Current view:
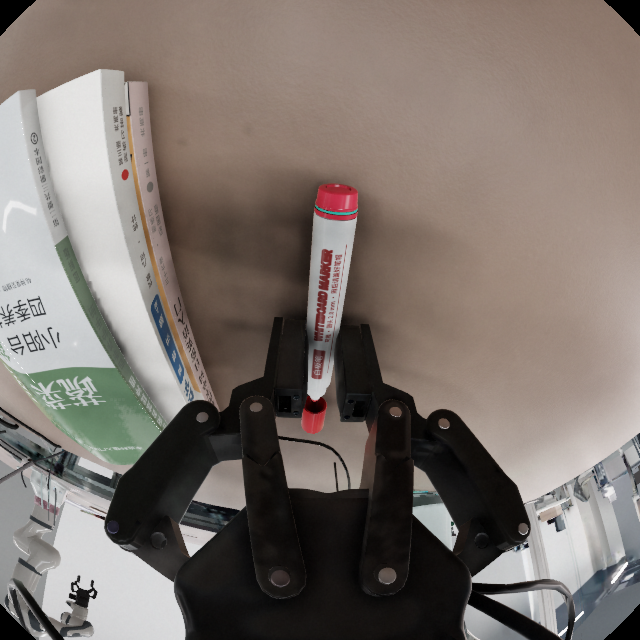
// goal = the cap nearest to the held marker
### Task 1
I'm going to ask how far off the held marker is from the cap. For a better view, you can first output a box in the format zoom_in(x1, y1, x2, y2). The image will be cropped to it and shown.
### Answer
zoom_in(270, 340, 370, 440)
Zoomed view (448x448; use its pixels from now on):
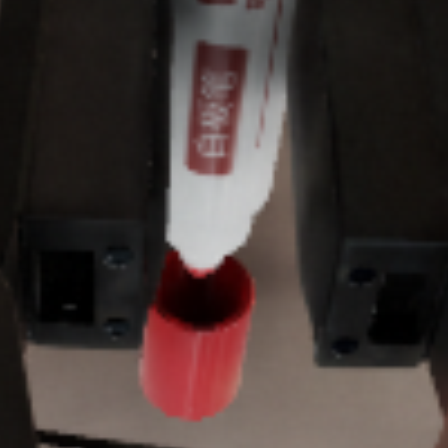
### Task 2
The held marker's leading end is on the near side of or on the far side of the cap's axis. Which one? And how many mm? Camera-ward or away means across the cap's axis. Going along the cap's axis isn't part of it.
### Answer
0.6 mm to the near side
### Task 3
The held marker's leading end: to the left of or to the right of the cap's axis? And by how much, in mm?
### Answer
0.4 mm left
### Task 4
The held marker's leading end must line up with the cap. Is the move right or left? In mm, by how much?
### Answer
0.4 mm right
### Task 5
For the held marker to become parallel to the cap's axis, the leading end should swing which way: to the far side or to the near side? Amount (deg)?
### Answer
1° to the near side
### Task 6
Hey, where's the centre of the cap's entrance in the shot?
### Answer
(200, 287)
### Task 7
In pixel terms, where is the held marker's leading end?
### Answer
(199, 272)
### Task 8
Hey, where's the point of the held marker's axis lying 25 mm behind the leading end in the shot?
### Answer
(210, 174)
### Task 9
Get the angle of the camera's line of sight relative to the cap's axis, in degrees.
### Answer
33
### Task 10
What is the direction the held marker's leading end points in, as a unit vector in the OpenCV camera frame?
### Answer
[-0.08, 0.74, 0.67]
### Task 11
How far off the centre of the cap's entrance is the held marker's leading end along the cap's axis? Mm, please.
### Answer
5.0 mm
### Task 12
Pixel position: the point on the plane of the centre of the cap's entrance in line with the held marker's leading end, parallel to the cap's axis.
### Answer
(197, 290)
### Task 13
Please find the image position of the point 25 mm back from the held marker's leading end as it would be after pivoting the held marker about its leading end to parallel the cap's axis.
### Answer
(210, 171)
